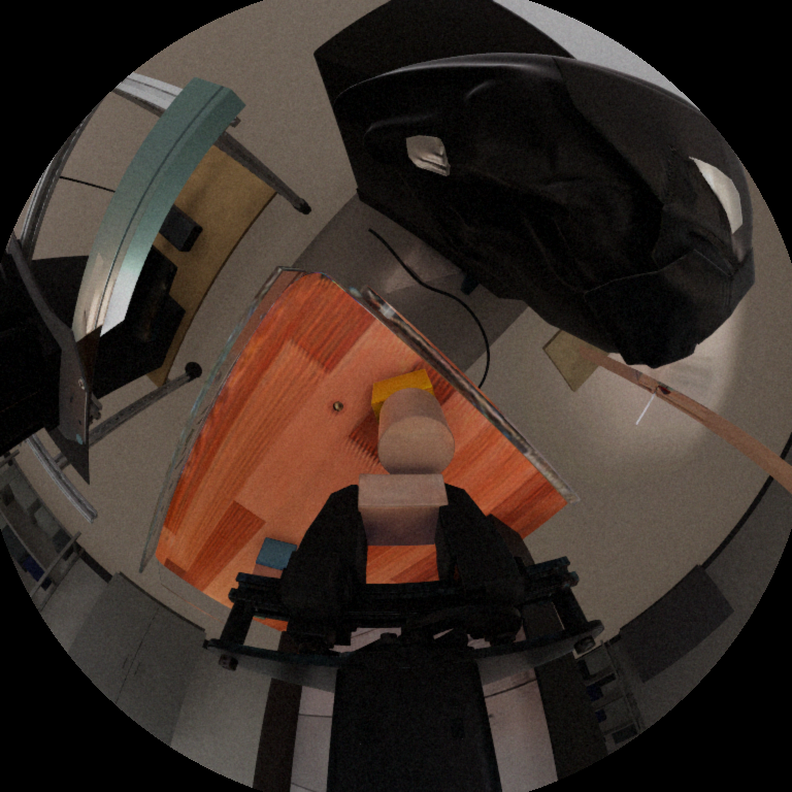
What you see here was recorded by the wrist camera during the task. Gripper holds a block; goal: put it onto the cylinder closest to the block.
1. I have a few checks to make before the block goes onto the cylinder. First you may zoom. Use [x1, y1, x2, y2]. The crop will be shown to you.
[310, 370, 530, 590]
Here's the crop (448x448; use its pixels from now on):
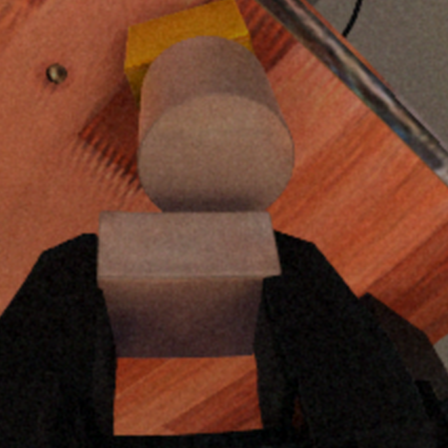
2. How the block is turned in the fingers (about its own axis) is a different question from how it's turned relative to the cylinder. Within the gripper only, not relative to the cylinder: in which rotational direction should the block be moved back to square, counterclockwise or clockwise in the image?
Counterclockwise
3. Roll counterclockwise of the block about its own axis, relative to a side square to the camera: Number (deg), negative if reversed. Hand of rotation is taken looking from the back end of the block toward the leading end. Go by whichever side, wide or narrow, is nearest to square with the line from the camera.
-6
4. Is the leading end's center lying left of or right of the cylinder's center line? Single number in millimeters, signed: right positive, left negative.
-9
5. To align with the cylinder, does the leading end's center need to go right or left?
right
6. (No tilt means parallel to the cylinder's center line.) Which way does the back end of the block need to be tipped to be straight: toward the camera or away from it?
The back end needs to be tipped toward the camera.
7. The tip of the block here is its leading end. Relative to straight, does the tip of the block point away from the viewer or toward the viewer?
toward
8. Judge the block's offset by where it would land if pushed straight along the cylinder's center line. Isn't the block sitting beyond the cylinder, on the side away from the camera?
Yes
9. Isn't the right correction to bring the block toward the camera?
Yes
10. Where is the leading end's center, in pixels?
(179, 258)
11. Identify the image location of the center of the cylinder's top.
(217, 165)
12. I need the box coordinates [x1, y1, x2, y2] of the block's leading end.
[98, 206, 269, 298]
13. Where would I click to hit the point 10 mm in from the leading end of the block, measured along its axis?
(182, 302)
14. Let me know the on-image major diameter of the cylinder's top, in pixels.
159 px
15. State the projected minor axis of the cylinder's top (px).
133 px
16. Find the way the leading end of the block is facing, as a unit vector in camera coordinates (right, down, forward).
[-0.05, -0.55, 0.83]
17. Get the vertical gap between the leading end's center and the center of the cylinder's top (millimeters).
4 mm
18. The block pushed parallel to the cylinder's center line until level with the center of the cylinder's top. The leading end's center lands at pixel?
(178, 244)
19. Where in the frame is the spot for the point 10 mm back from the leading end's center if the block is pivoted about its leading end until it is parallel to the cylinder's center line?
(181, 295)
